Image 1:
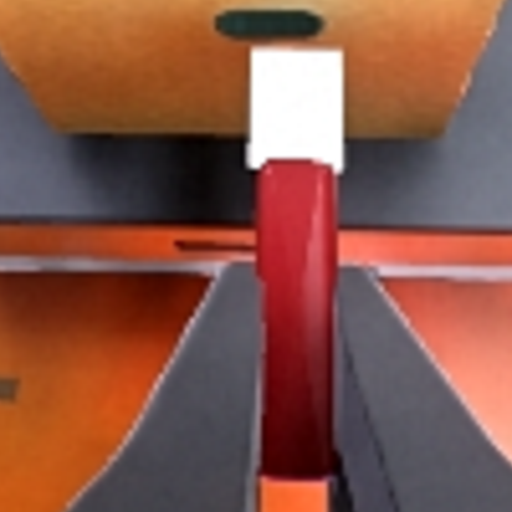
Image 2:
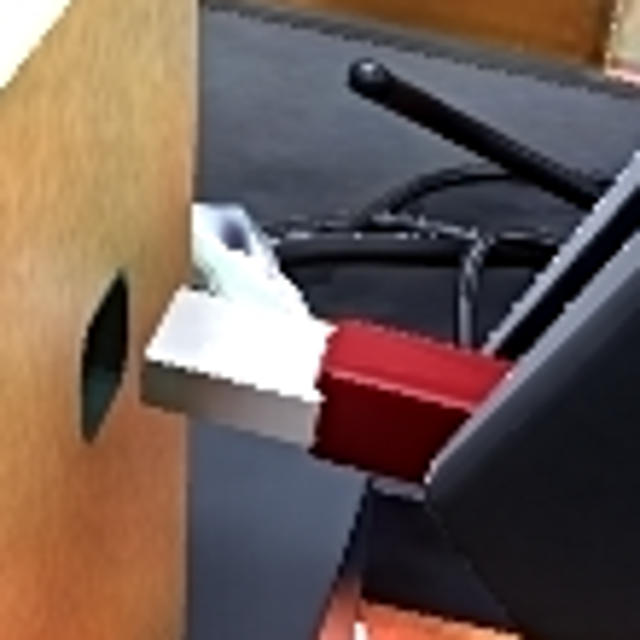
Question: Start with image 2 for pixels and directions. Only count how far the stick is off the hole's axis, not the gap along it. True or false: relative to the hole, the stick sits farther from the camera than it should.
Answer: True

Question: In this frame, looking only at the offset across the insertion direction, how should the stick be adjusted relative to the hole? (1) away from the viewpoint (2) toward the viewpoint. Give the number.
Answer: 2

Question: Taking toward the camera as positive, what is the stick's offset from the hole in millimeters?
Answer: -2.0 mm

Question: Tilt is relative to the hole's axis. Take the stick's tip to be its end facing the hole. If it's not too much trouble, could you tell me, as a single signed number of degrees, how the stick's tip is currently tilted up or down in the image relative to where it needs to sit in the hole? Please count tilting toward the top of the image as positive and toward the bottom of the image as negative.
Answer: +3°

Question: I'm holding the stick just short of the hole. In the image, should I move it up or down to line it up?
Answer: down

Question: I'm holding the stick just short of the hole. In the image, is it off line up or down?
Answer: up

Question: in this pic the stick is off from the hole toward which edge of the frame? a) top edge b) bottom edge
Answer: a
